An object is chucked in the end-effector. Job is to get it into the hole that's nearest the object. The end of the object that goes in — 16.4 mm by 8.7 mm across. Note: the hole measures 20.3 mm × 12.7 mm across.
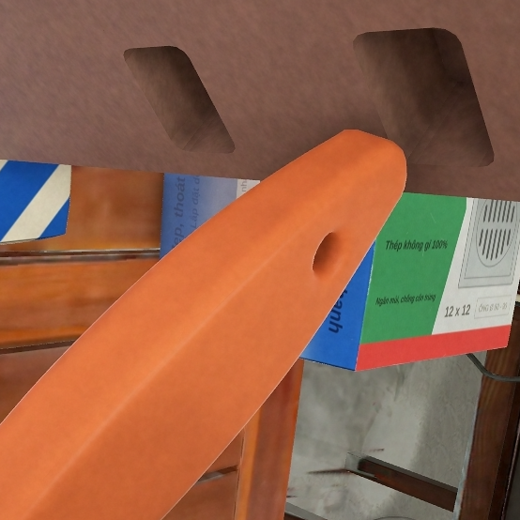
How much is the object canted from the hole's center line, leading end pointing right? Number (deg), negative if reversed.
8
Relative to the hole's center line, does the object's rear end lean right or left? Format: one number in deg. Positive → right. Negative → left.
-8
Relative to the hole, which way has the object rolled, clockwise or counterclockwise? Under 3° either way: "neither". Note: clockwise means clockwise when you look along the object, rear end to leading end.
clockwise
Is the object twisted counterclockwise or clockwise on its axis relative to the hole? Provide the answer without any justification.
clockwise
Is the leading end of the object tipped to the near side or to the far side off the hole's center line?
near side
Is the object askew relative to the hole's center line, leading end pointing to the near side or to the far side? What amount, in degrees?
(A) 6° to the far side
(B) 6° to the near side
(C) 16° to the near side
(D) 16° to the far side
B
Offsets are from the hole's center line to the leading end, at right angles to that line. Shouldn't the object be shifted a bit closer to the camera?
Yes
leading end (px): (384, 150)
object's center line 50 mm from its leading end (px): (90, 466)
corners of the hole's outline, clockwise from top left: (347, 33), (456, 26), (498, 168), (397, 162)
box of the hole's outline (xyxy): [347, 26, 498, 168]
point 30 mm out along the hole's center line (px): (295, 295)
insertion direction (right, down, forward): [0.58, -0.75, 0.31]
